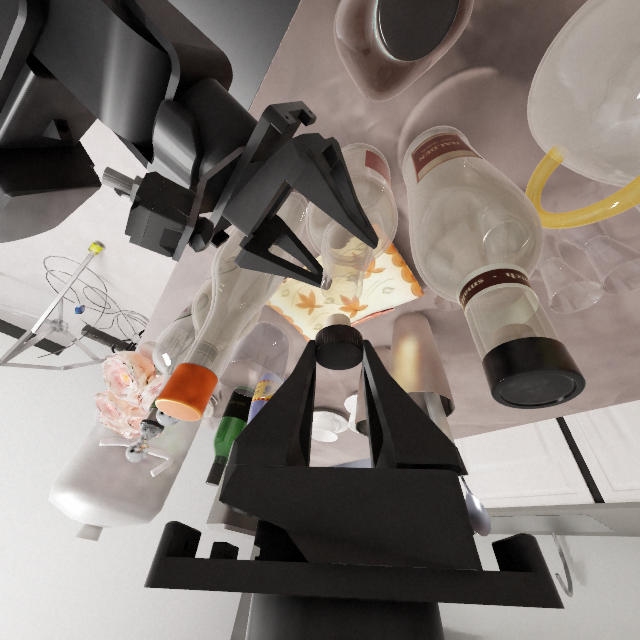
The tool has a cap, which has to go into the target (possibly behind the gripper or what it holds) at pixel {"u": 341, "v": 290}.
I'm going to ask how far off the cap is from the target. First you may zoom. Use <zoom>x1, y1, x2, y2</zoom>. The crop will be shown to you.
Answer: <zoom>260, 240, 390, 370</zoom>
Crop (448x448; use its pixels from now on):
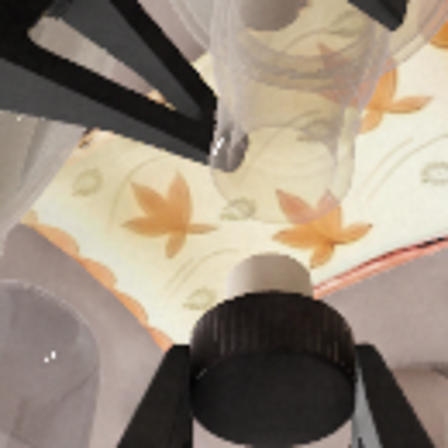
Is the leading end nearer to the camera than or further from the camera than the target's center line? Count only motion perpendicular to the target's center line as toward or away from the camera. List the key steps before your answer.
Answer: Leading end at [269, 279], target at [280, 173]
Gap along the axis ≈ 33.4 mm
Pushed straight in, it lands at [285, 162]
Its miss has a component of 11.3 px nearer to the camera
Scale that way ≈ 3.77 px/mm
Offset = 11.3 / 3.77 = 3.0 mm
=> nearer
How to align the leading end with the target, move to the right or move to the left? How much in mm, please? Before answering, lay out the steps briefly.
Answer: Leading end at [269, 279], target at [280, 173]
Gap along the axis ≈ 33.4 mm
Pushed straight in, it lands at [285, 162]
Its miss has a component of 3.9 px to the right
Scale that way ≈ 4.86 px/mm
Offset = 3.9 / 4.86 = 0.8 mm
=> left, 0.8 mm
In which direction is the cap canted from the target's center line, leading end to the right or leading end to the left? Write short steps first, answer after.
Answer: Leading end at [269, 279]
20 mm back along its center line: [271, 367]
If it were straight, that would be at [257, 365]
The difference has a component of 14.4 px to the right
At about 6.04 px/mm, that's 14.4 / 6.04 = 2.4 mm
Its back end leans asin(2.4 / 20) = 7° that way, so its leading end points to the left
=> left
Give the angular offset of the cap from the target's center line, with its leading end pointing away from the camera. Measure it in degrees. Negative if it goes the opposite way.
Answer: -1
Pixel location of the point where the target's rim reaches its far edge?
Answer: [274, 214]
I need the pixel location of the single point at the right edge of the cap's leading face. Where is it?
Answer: [311, 281]
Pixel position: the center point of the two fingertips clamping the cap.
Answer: [271, 366]
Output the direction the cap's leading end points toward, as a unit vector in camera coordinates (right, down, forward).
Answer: [0.03, -0.73, 0.68]
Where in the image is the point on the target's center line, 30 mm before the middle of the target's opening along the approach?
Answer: [265, 276]
